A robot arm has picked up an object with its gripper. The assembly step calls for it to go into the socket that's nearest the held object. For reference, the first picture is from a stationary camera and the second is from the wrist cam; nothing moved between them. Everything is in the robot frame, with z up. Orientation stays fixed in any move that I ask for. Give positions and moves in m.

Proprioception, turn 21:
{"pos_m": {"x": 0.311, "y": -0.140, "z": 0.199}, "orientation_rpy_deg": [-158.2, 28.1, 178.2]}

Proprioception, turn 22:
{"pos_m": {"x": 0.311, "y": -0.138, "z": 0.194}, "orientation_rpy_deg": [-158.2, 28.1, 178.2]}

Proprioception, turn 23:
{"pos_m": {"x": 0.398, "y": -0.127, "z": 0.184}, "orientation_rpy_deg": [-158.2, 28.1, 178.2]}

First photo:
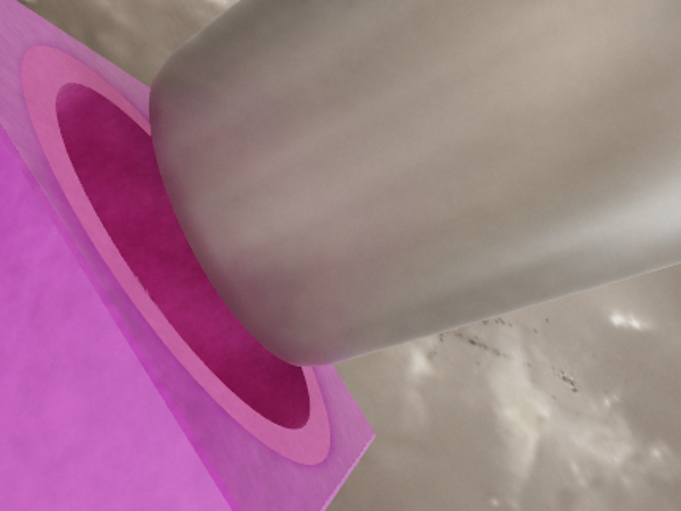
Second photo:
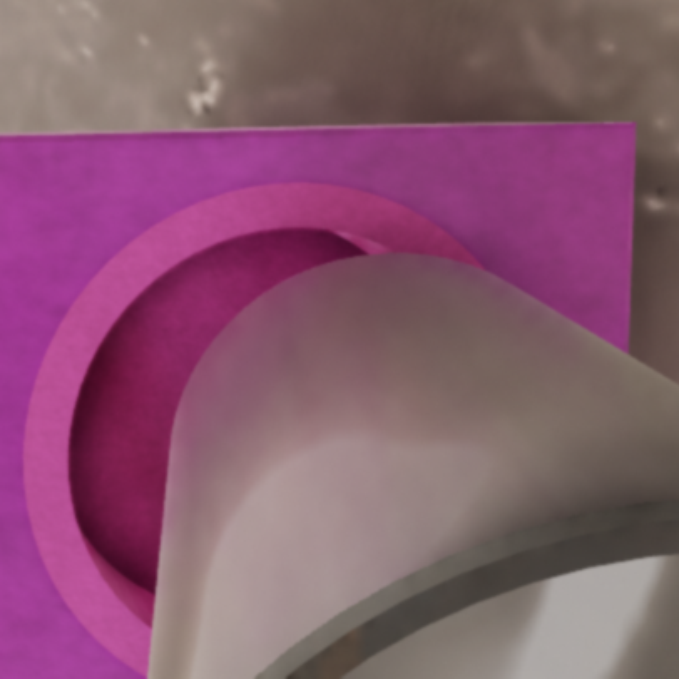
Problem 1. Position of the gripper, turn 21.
{"x": 0.311, "y": -0.140, "z": 0.199}
